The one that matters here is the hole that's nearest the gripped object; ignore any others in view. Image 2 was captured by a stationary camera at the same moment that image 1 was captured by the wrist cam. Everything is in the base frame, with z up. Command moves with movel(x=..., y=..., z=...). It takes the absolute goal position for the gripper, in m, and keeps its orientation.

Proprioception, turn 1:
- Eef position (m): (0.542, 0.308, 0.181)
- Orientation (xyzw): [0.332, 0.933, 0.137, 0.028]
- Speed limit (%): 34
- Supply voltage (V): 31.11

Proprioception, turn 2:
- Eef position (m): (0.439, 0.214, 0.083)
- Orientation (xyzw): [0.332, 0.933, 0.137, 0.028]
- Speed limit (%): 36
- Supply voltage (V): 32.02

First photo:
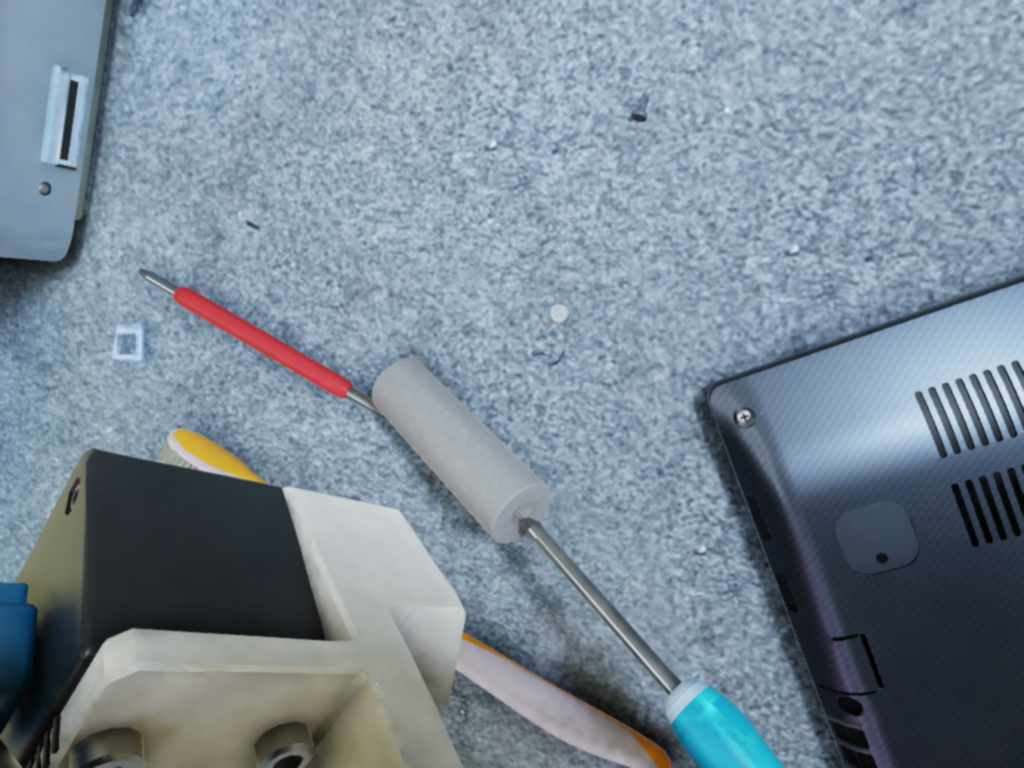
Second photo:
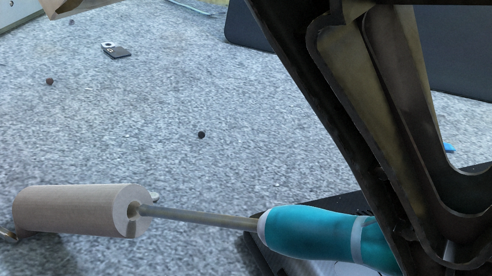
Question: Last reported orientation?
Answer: [0.332, 0.933, 0.137, 0.028]

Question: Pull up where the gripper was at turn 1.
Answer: (0.542, 0.308, 0.181)

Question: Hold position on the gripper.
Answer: movel(x=0.439, y=0.214, z=0.083)
